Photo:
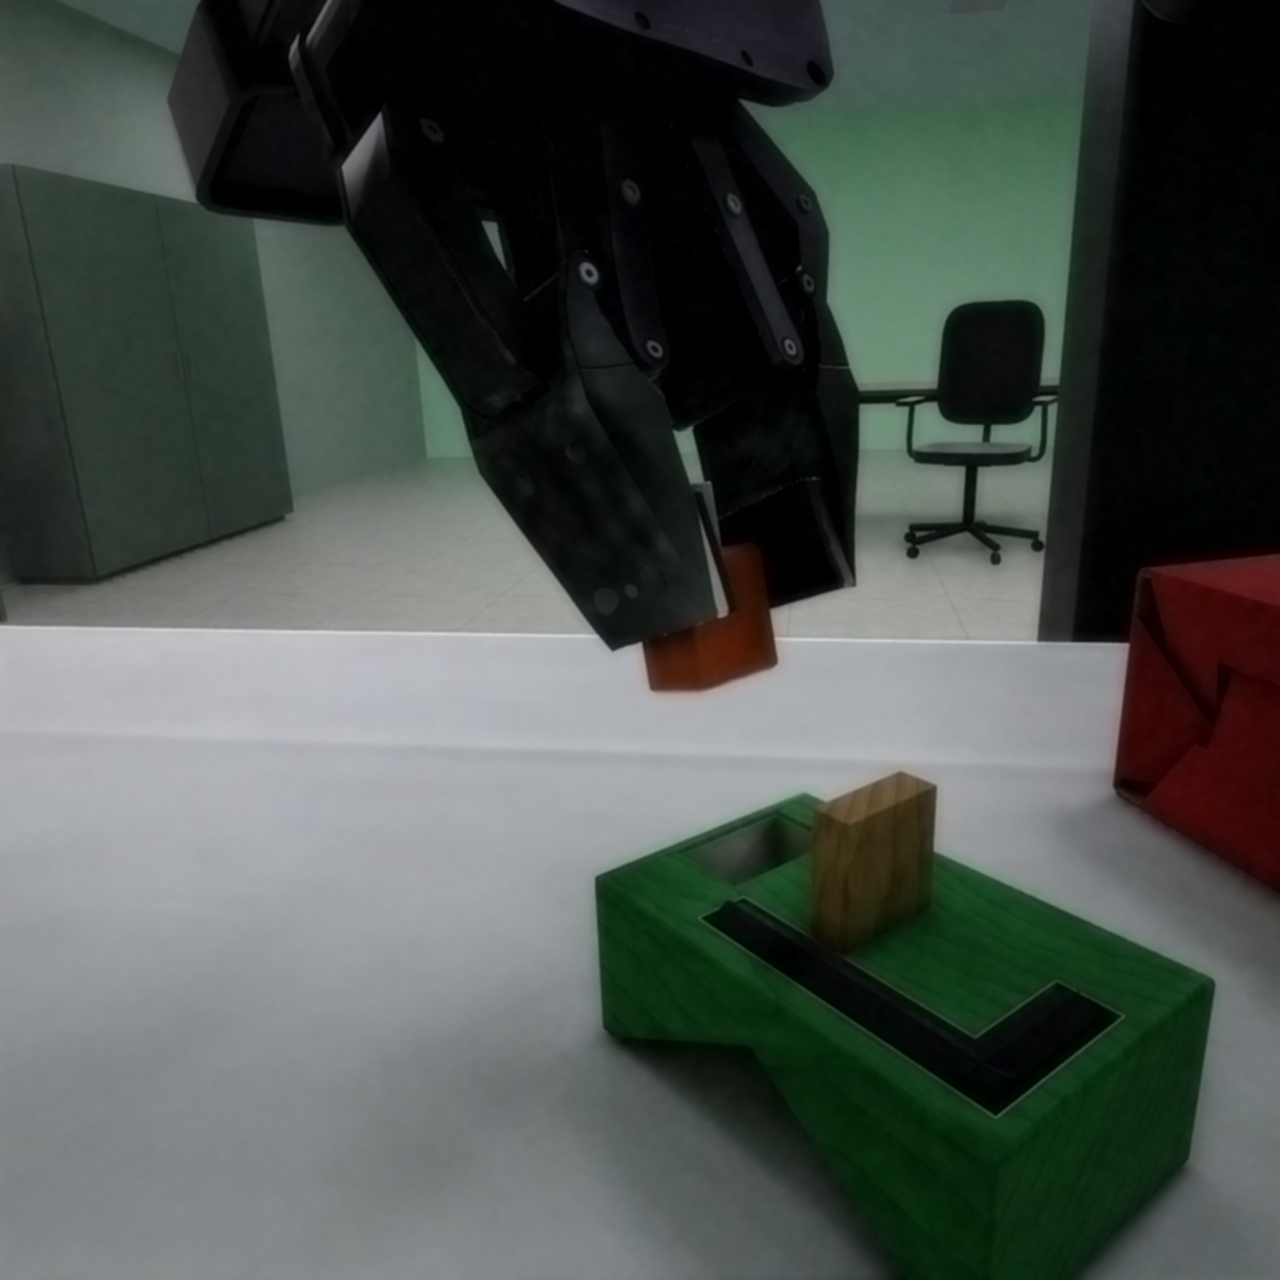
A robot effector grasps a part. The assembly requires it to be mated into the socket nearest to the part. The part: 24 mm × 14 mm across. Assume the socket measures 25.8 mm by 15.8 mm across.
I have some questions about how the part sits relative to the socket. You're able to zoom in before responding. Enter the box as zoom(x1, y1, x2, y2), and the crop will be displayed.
zoom(520, 550, 1000, 1030)
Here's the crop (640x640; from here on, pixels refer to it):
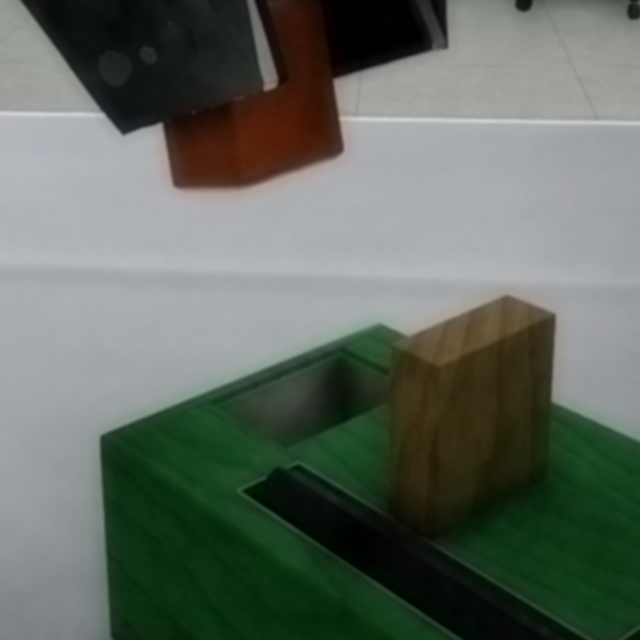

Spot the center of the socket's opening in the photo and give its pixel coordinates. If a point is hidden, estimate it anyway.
x=315, y=393

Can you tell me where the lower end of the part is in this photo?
x=261, y=175

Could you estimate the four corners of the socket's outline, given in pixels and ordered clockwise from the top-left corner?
x=211, y=401, x=340, y=348, x=418, y=386, x=285, y=446

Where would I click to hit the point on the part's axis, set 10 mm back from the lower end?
x=249, y=104

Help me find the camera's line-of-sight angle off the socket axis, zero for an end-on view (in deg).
61.3°

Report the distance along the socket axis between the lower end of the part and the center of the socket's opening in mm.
36 mm

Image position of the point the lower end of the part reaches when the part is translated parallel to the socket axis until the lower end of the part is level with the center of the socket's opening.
x=265, y=412

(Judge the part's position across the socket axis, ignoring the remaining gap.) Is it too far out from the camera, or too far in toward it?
Too far in toward the camera, 6 mm.

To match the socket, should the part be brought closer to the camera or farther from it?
Farther

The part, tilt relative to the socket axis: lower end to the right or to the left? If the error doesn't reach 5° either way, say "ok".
Right

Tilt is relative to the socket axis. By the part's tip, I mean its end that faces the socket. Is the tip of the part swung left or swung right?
It's swung right.

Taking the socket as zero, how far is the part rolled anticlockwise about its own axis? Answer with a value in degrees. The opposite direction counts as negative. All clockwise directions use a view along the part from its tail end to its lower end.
+8.0

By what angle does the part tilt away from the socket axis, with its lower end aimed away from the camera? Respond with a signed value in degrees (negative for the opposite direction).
-11.0

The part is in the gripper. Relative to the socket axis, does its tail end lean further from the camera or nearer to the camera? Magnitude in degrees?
Further, 11.0°
